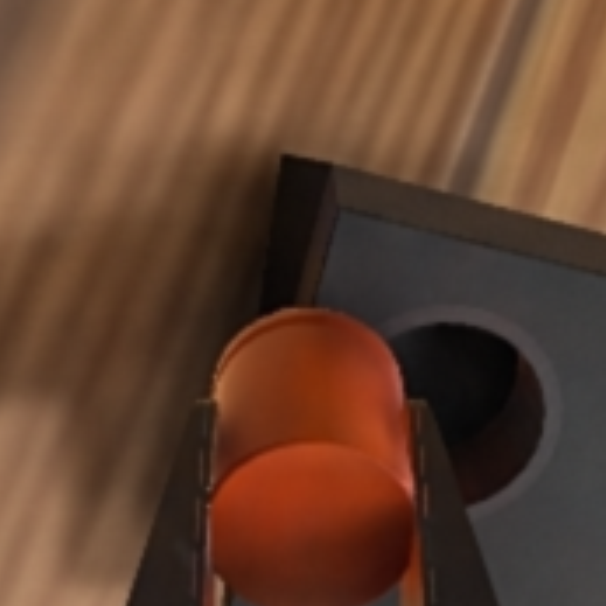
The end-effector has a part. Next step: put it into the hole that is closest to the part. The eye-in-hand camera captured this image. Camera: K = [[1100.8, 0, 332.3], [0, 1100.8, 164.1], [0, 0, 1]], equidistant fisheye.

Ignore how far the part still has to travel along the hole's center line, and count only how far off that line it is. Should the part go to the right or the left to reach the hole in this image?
The right
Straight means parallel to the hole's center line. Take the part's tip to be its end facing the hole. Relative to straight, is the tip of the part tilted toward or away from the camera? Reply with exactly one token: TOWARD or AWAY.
TOWARD
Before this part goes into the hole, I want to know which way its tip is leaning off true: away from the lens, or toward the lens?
Toward the lens
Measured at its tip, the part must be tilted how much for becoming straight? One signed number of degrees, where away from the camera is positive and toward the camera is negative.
+4°
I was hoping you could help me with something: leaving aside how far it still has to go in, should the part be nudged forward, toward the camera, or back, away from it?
back
